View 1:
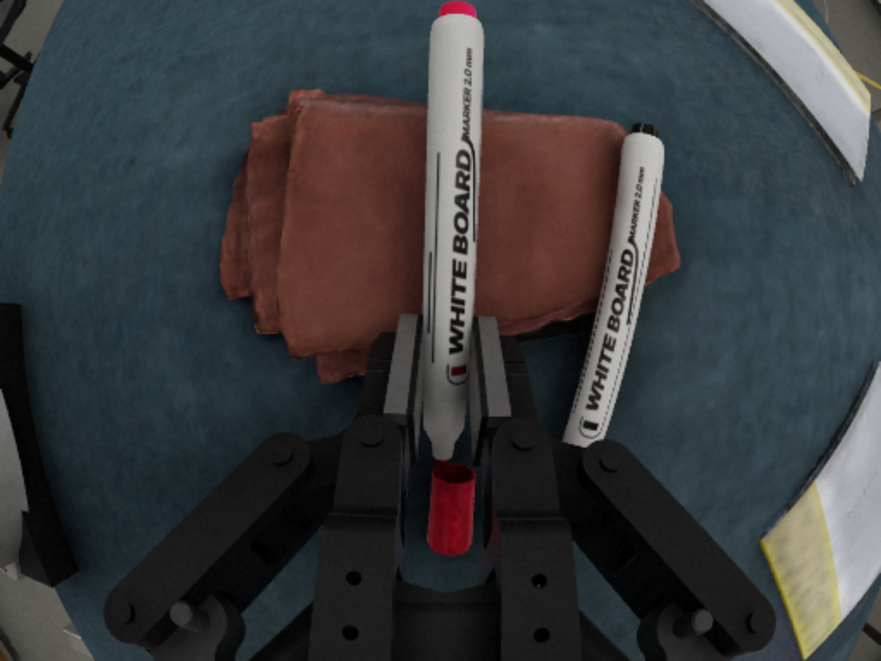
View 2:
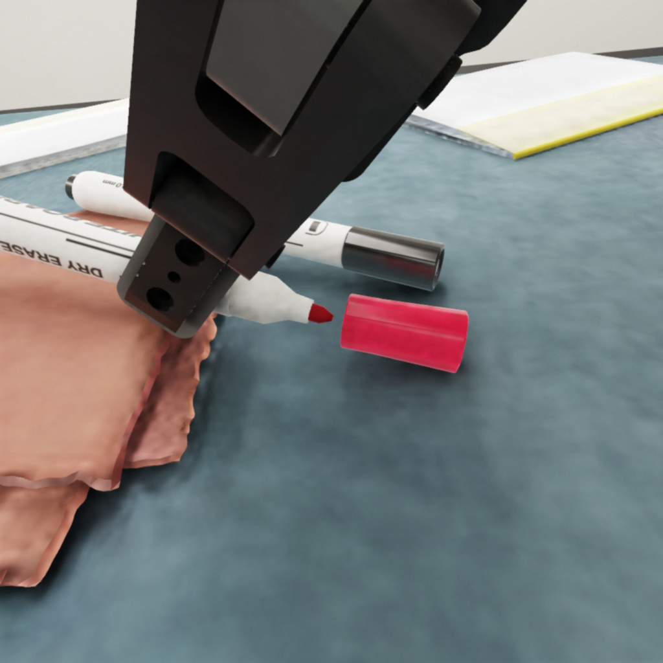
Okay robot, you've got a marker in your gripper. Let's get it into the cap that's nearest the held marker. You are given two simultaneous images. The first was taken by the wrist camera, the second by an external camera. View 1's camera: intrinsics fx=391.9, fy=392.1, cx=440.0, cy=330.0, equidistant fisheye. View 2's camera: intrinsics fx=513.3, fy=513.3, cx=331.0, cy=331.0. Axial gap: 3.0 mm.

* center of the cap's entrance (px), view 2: (345, 320)
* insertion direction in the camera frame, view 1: [-0.04, 0.99, 0.15]
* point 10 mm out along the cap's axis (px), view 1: (455, 447)
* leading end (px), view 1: (441, 469)
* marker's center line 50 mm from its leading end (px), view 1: (447, 322)
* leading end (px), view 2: (332, 318)
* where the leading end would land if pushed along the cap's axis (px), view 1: (441, 477)
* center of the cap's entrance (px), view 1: (454, 473)
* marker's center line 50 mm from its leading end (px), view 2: (151, 266)
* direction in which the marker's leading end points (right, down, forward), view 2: [0.96, 0.28, -0.04]

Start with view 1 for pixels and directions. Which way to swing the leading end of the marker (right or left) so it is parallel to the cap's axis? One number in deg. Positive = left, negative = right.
0.2
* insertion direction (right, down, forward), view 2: [0.97, 0.19, -0.12]

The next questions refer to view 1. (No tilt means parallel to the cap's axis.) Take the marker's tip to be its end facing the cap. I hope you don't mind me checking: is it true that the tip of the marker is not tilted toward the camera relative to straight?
Yes

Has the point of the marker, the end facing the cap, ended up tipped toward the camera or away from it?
Away from it
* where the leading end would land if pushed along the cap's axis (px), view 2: (343, 320)

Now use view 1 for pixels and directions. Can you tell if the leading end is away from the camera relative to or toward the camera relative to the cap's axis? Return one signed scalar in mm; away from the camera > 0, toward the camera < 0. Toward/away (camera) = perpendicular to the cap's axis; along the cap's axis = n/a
-3

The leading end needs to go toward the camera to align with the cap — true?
no
